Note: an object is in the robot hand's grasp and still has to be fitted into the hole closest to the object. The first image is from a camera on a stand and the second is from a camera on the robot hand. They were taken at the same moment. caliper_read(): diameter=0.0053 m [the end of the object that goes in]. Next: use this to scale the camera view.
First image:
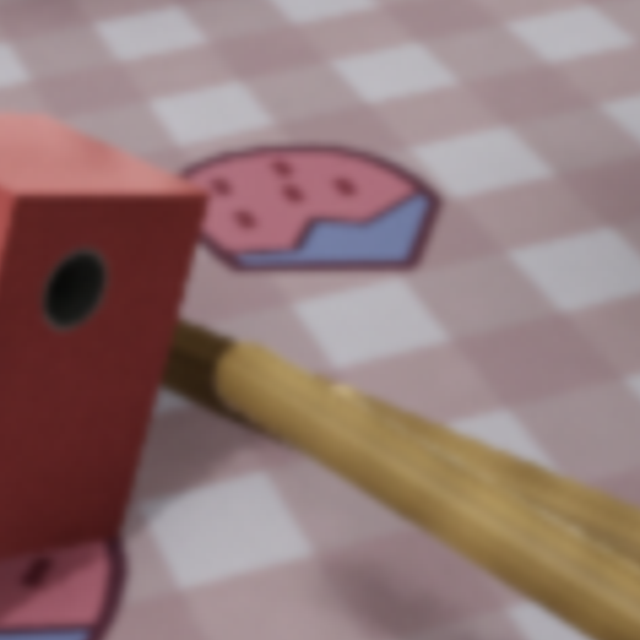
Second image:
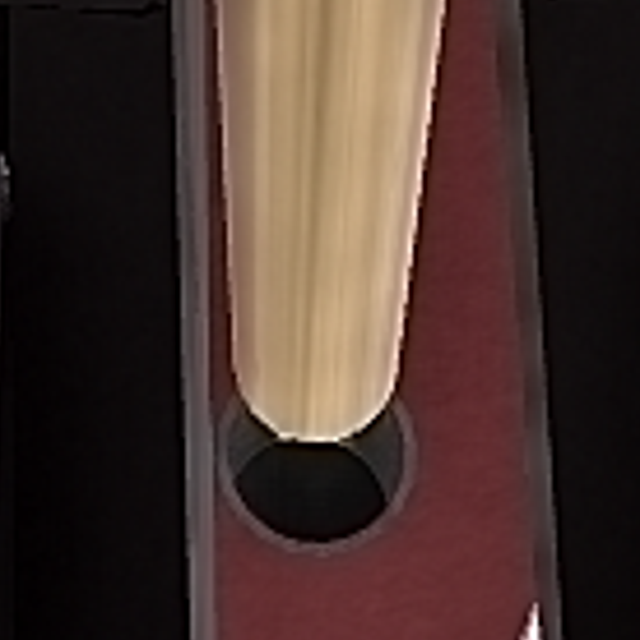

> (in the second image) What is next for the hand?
Tilt the object's rear end 4.7° toward the bottom of the picture, pivoting on its leading end. Then guide it straight in.
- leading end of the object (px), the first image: (230,366)
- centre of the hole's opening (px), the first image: (75,289)
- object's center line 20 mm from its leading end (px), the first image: (440,496)
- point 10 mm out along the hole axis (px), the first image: (160,336)
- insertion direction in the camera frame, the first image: [-0.66, -0.37, 0.65]
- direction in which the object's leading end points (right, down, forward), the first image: [-0.67, -0.44, 0.60]
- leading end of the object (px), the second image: (315,373)
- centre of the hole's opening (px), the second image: (316,452)
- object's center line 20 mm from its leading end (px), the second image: (322,184)
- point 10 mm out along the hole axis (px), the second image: (323,403)
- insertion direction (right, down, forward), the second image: [0.01, 0.39, 0.92]
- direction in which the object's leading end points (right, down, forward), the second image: [0.02, 0.47, 0.88]
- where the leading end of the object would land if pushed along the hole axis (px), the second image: (303,461)
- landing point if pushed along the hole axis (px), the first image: (79,284)
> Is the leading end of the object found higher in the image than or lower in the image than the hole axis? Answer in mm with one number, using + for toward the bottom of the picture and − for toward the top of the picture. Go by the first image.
-1
